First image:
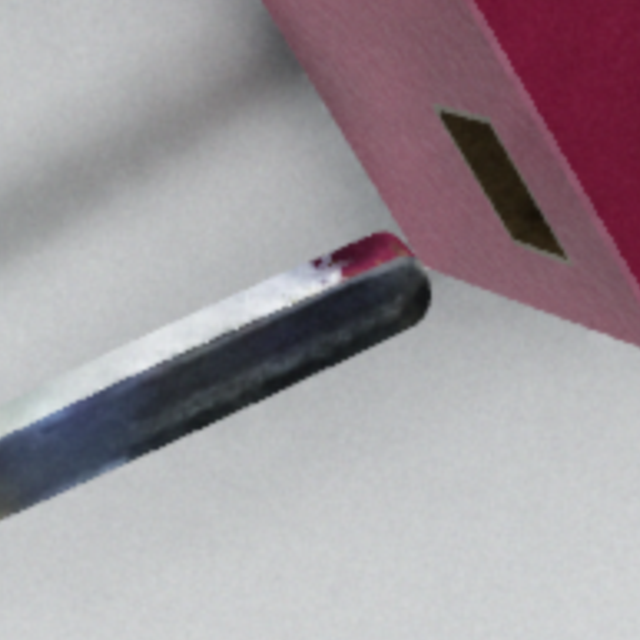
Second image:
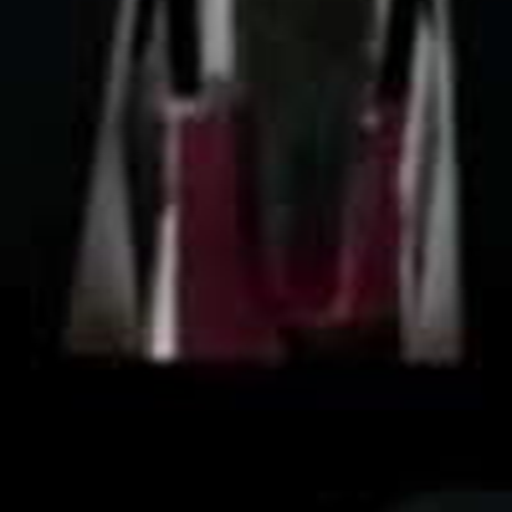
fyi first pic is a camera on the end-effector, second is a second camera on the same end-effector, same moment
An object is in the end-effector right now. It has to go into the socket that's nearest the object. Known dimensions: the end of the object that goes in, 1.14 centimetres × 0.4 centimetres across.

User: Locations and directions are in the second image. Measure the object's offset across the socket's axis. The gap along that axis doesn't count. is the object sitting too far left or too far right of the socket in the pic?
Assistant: too far left

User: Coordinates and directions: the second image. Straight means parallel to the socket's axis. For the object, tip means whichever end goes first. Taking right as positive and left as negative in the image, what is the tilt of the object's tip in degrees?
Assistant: -9°

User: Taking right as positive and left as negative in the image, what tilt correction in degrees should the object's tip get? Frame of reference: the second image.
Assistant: 9°

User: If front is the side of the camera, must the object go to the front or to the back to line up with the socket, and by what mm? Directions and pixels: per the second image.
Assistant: To the front, 3 mm.

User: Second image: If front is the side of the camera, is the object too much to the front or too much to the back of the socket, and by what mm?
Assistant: Too much to the back, 3 mm.

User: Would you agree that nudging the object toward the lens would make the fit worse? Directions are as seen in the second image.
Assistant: No

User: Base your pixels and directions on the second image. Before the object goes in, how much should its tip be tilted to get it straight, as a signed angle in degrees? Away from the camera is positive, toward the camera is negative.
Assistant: +3°

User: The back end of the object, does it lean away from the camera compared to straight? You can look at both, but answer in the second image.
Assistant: Yes

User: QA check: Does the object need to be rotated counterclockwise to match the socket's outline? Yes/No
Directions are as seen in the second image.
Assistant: Yes

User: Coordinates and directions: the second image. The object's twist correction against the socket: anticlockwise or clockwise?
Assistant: The twist correction is anticlockwise.
